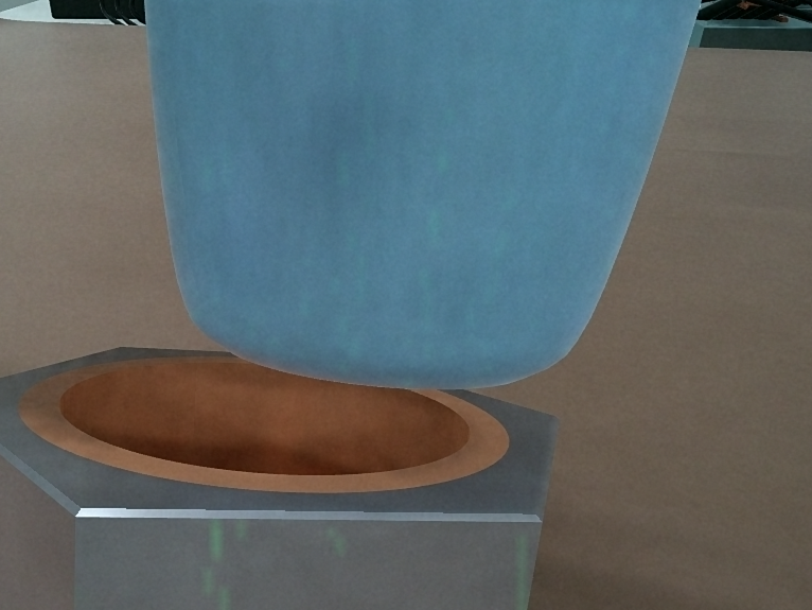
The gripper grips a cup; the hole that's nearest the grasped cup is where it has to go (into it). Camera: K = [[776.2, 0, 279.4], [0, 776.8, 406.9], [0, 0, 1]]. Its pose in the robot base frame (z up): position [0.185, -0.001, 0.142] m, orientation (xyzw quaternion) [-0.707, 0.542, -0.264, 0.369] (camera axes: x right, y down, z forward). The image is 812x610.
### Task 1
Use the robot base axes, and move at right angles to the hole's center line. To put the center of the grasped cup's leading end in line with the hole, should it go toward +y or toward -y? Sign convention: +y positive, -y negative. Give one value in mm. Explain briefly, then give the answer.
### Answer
Move to the right ≈ -15.8 mm, along [0.19, -0.98, -0.07]
Move away from the viewer ≈ 7.8 mm, along [0.91, 0.20, -0.37]
y: -15.8 × -0.98 + 7.8 × 0.2 = 17.0 mm
Answer: +17.0
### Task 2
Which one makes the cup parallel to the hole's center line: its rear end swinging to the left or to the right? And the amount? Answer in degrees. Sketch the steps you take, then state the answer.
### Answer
Leading end at [372, 354]
30 mm back along its center line: [394, 144]
If it were straight, that would be at [394, 144]
The difference has a component of 0.6 px to the left
At about 7.15 px/mm, that's 0.6 / 7.15 = 0.1 mm
Its rear end leans asin(0.1 / 30) = 0° that way
Answer: 0°
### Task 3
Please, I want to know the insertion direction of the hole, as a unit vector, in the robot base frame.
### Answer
[-0.37, 0.00, -0.93]
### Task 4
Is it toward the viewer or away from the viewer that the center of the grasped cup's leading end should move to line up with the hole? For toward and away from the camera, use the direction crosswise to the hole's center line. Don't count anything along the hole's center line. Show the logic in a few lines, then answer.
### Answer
Leading end at [372, 354], hole at [266, 405]
Gap along the axis ≈ 11.5 mm
Pushed straight in, it lands at [364, 427]
Its miss has a component of 12.9 px toward the viewer
Scale that way ≈ 1.65 px/mm
Offset = 12.9 / 1.65 = 7.8 mm
Answer: Away
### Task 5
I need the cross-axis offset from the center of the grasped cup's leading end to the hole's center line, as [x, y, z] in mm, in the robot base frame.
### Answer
[4.2, 17.0, -1.7]
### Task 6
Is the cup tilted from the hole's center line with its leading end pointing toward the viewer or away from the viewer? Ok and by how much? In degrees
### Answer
0°
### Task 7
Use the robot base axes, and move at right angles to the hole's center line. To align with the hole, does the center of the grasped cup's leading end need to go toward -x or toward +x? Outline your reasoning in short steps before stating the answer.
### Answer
Move to the right ≈ -15.8 mm, along [0.19, -0.98, -0.07]
Move away from the viewer ≈ 7.8 mm, along [0.91, 0.20, -0.37]
x: -15.8 × 0.19 + 7.8 × 0.91 = 4.1 mm
Answer: +x
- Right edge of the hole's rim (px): [467, 423]
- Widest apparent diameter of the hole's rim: 409 px
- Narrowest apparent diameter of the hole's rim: 109 px
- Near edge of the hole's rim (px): [244, 471]
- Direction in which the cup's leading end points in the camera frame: [-0.07, 0.96, 0.26]
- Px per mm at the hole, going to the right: 6.1
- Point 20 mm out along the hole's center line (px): [275, 283]
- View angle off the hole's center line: 75°
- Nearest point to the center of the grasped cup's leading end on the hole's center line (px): [271, 336]
